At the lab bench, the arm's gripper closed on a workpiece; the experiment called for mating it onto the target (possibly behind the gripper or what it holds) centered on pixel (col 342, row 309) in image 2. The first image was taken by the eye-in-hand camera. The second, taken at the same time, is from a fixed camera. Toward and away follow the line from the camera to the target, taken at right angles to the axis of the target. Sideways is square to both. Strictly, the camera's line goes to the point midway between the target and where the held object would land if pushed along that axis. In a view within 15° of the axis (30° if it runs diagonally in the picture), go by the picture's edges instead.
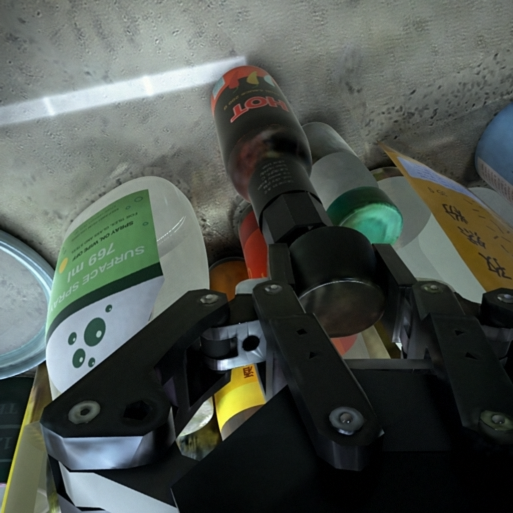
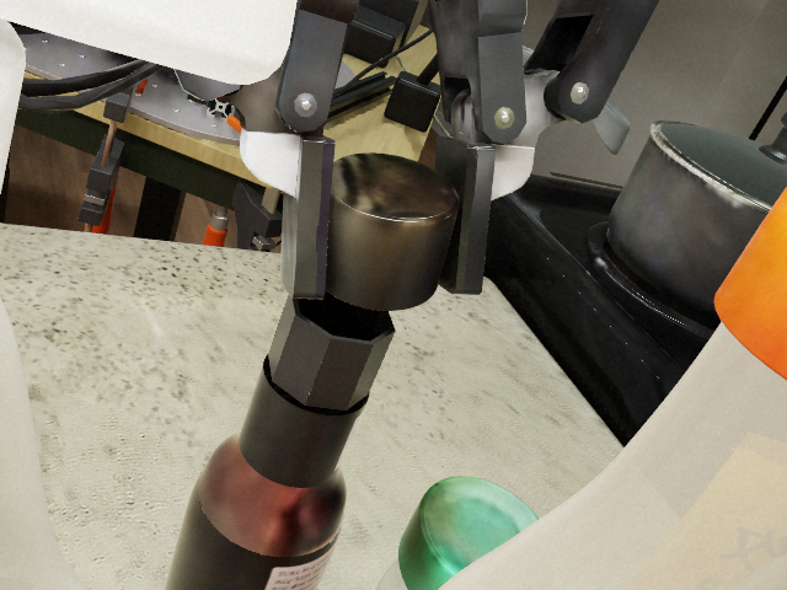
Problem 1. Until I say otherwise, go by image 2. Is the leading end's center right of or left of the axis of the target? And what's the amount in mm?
right, 3.7 mm
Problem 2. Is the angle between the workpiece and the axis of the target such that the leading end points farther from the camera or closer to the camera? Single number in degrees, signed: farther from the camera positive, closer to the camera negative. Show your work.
If it were straight, the workpiece would be seen about 63° from end-on
It's seen about 56° from end-on
Its tail end leans 63 - 56 = 7° closer to the camera, so its leading end points farther from the camera
=> +7
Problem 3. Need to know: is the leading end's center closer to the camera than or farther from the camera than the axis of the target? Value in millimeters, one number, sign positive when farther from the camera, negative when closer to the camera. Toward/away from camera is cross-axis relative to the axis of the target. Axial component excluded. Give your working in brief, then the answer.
Image 2: leading end at [373, 270], target at [342, 309]
Image 1: leading end at [328, 259], target at [305, 250]
Let g be the gap along the axis, d the offset away from image 2's camera, and s the offset to the right in image 2
s ≈ 3.7 mm
In image 2 it looks 12.3 mm out along the axis: 0.86 g + 0.51 d - 0.01 s = 12.3
In image 1 it looks 6.7 mm out along the axis: 0.7 g - 0.51 d + 0.5 s = 6.7
Solving: g = 11.0 mm, d = 5.6 mm
=> +5.6
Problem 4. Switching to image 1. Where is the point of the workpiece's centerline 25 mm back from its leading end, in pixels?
[338, 310]
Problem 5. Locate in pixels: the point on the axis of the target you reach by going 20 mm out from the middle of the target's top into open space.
[320, 284]
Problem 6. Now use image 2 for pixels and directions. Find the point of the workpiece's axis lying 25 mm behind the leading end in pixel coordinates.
[392, 185]
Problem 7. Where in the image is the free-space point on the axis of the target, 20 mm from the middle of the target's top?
[368, 244]
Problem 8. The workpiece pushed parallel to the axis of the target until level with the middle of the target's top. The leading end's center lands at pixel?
[360, 304]
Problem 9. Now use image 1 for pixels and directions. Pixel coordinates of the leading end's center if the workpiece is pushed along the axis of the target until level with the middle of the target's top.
[319, 241]
